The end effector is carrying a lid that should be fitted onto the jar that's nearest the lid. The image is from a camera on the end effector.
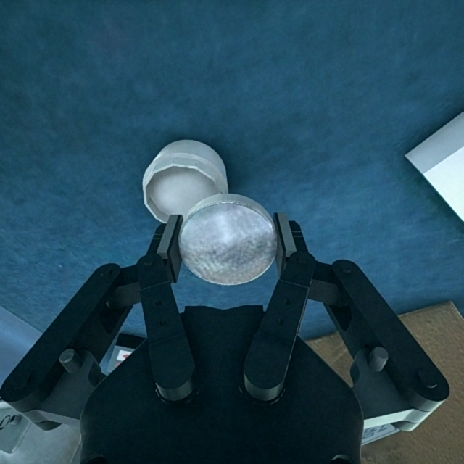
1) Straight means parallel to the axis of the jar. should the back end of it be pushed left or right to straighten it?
right

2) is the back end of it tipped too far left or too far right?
left

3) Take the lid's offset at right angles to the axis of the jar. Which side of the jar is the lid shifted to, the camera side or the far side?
The far side, 8.3 mm.

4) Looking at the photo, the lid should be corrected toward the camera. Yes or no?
Yes

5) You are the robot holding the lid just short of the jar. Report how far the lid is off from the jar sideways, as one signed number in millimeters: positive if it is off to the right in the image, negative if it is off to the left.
+29.8 mm

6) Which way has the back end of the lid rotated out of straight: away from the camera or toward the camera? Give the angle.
Toward the camera, 12°
